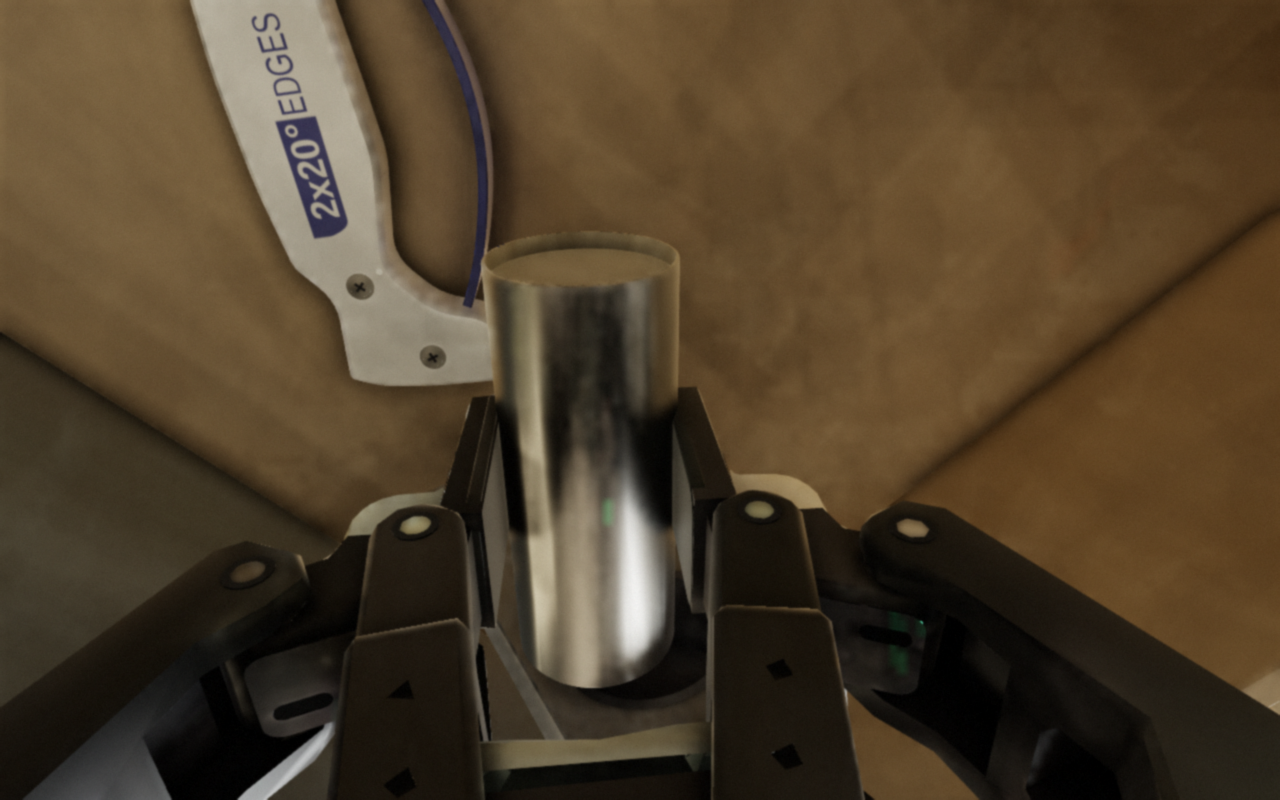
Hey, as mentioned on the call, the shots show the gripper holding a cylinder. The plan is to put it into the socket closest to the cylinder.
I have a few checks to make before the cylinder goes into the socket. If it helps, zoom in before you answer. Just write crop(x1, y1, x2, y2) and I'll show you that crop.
crop(280, 70, 1010, 800)
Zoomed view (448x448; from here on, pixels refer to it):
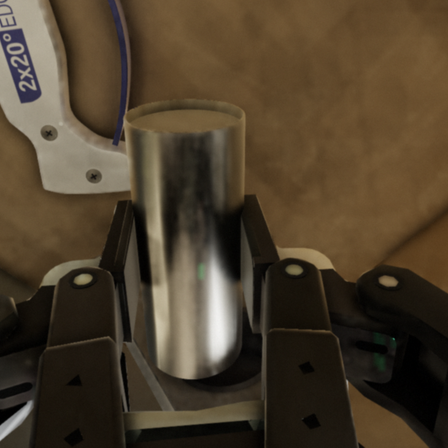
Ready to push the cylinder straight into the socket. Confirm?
No. Swing the cylinder's back end 9° to the left, pivoting on its leading end. Shift the cylinder 10.1 mm to the right and 2.8 mm away from the viewer. Then guide it straight in.
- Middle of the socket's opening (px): (226, 345)
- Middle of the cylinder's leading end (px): (194, 342)
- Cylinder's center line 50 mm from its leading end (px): (188, 209)
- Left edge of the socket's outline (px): (177, 358)
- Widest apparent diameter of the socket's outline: 99 px
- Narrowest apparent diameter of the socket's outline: 73 px
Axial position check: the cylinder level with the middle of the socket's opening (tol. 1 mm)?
No
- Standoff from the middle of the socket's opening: 7.5 mm
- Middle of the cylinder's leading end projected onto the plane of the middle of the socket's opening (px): (199, 358)
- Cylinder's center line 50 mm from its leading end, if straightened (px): (161, 213)
